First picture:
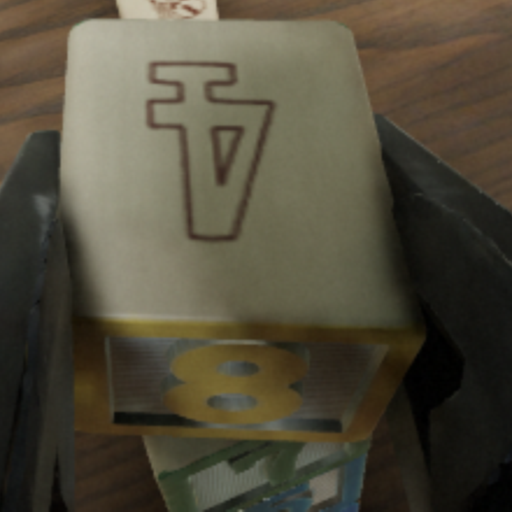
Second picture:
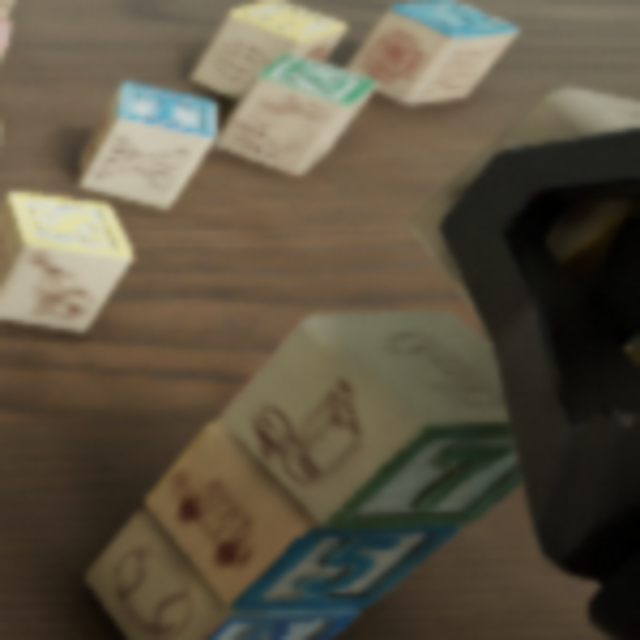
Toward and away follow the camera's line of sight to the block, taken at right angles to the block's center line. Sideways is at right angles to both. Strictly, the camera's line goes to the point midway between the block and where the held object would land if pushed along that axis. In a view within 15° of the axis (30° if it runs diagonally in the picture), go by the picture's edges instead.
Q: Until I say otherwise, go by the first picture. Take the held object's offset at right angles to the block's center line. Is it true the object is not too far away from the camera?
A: Yes

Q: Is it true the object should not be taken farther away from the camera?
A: No

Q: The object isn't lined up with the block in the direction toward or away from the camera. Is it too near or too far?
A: Too near

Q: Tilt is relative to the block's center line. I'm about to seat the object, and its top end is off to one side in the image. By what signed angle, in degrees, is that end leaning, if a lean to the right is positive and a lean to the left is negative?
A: 7°

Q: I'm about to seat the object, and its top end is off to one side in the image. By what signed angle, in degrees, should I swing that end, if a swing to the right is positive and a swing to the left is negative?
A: -7°

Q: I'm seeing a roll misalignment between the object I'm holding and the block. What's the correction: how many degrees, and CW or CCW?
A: 20° CCW

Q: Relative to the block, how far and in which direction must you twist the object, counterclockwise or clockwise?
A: Twist it 20° counterclockwise.

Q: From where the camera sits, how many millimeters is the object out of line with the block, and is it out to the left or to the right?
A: 1.2 mm, to the left

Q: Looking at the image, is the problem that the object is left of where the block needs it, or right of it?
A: It's left of it.

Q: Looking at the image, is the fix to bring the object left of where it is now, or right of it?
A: The fix is to bring it right.
